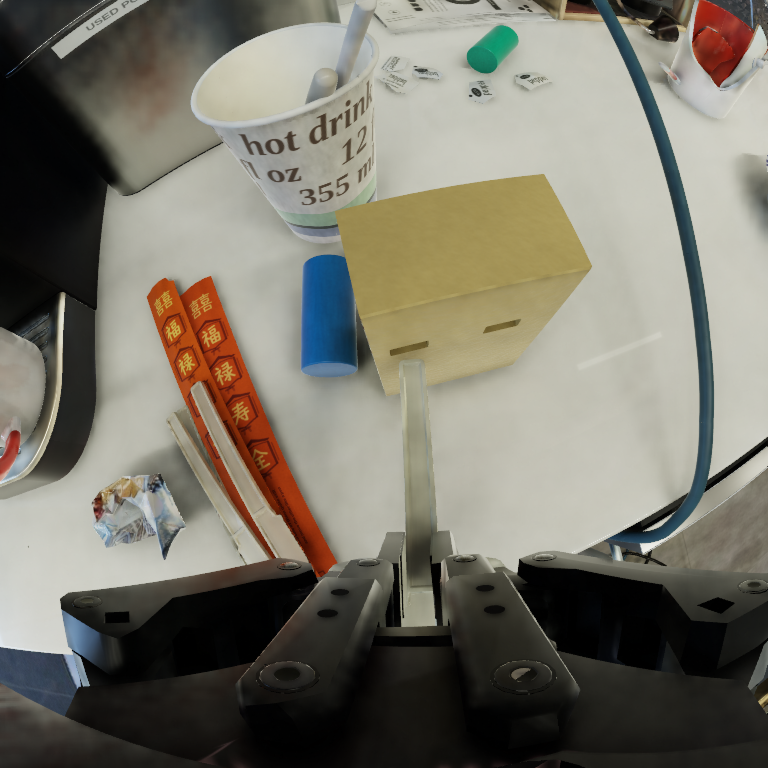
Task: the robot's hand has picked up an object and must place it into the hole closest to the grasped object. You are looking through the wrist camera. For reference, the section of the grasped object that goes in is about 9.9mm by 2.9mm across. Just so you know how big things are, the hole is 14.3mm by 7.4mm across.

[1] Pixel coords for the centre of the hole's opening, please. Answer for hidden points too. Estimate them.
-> [409, 348]
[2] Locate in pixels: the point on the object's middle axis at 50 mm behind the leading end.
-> [420, 498]
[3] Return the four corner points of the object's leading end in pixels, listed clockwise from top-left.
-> [398, 360], [424, 358], [424, 360], [398, 362]
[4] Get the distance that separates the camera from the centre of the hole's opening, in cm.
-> 14.2 cm
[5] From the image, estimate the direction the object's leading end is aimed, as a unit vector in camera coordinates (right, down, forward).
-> [-0.05, -0.97, 0.23]
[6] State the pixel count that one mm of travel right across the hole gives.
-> 2.8
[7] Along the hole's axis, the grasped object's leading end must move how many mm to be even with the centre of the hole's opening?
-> 3 mm
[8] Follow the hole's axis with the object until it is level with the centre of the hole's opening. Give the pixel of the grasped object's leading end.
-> [409, 352]
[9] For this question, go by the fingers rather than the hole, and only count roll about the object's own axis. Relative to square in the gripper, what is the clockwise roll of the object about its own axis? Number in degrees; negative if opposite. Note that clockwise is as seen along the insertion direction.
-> +1
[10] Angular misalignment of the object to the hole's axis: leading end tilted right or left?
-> right
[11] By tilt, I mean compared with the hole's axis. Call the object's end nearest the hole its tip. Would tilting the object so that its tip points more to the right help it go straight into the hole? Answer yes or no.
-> no
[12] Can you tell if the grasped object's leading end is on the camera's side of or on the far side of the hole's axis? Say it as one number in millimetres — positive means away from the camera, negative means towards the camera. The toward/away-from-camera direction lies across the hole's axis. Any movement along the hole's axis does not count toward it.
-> +5
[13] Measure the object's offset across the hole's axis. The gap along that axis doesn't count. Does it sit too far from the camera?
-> Yes.
